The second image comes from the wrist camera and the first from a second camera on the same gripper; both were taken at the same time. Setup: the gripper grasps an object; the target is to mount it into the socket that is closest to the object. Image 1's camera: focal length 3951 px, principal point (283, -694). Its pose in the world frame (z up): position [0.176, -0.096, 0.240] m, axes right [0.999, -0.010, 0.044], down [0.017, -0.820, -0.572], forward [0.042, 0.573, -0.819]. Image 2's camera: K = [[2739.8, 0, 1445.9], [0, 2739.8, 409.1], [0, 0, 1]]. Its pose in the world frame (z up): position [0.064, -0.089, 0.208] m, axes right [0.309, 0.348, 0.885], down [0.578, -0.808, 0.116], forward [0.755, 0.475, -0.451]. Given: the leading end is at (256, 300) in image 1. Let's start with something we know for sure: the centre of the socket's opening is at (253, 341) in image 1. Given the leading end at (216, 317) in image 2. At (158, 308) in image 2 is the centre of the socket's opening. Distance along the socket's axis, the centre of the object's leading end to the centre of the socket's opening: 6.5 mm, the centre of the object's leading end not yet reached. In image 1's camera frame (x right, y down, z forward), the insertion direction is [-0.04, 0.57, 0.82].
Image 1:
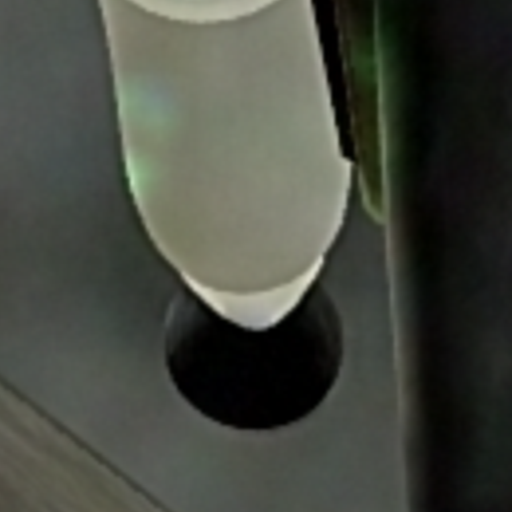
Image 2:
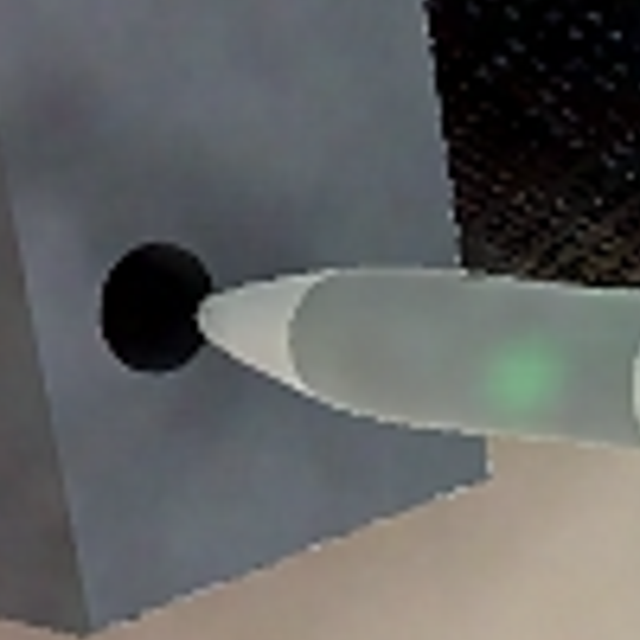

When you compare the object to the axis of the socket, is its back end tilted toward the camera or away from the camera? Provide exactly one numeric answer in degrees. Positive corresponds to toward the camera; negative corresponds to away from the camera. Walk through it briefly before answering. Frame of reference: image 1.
If it were straight, the object would be seen about 21° from end-on
It's seen about 19° from end-on
Its back end leans 21 - 19 = 2° toward the camera, so its leading end points away from the camera
Answer: 2
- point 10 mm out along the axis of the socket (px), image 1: (260, 273)
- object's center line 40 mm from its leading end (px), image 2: (582, 366)
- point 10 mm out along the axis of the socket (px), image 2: (250, 321)
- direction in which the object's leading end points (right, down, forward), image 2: [-0.84, -0.10, 0.53]
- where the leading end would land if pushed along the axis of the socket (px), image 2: (156, 309)
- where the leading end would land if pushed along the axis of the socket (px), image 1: (252, 343)

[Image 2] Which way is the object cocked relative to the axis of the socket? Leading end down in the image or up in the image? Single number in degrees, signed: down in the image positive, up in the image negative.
1
